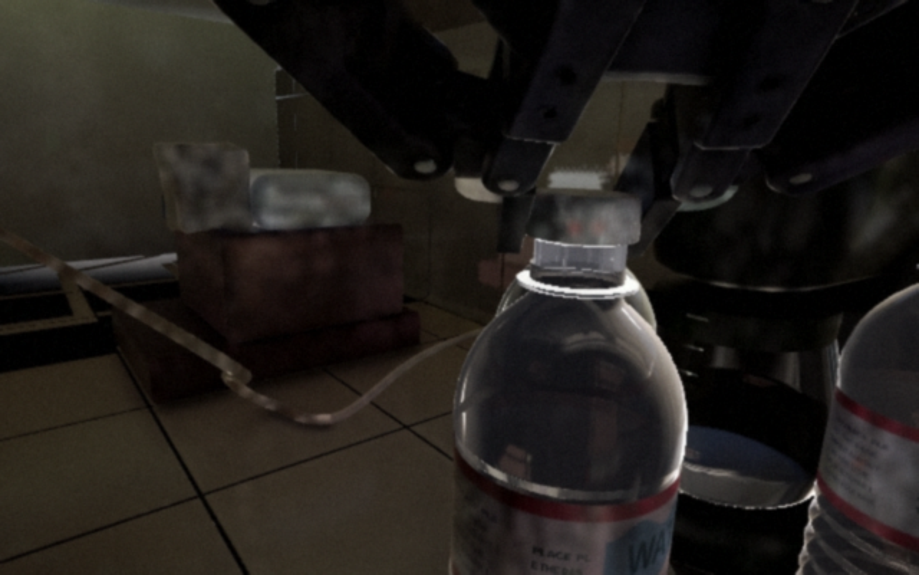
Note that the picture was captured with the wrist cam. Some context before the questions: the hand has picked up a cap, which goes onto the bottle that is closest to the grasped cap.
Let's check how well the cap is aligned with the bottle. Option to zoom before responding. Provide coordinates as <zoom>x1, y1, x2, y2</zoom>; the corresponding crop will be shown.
<zoom>480, 110, 660, 290</zoom>
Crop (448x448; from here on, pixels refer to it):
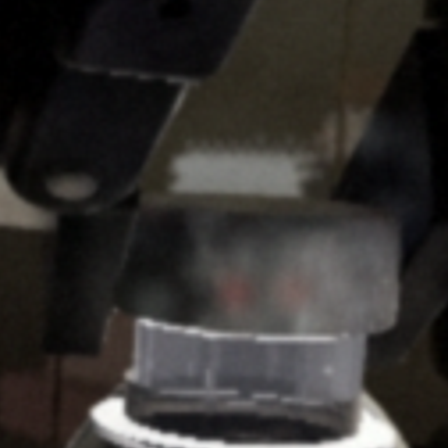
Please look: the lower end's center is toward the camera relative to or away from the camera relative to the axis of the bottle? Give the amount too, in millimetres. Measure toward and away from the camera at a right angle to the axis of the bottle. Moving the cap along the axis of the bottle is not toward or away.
Hard to tell from this view: probably between 7.0 mm toward and 4.0 mm away. A closer look or another angle would help.
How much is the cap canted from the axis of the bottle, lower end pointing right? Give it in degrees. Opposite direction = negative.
-1
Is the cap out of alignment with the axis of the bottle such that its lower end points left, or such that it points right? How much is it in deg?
1° left
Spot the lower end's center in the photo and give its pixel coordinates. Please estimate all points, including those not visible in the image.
(247, 312)
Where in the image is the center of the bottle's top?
(247, 321)
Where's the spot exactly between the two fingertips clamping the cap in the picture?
(214, 286)
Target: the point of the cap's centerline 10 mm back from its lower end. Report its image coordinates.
(256, 216)
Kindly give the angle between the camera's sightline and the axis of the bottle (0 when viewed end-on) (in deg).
82
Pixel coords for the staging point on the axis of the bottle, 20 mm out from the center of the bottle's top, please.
(263, 126)
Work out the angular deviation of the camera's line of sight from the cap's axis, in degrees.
82
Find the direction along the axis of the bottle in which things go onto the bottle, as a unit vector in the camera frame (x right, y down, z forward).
[-0.03, 0.97, 0.24]
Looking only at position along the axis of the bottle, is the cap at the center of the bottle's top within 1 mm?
yes
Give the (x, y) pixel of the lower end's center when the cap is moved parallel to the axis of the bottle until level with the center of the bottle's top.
(246, 320)
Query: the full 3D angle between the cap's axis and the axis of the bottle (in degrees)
1
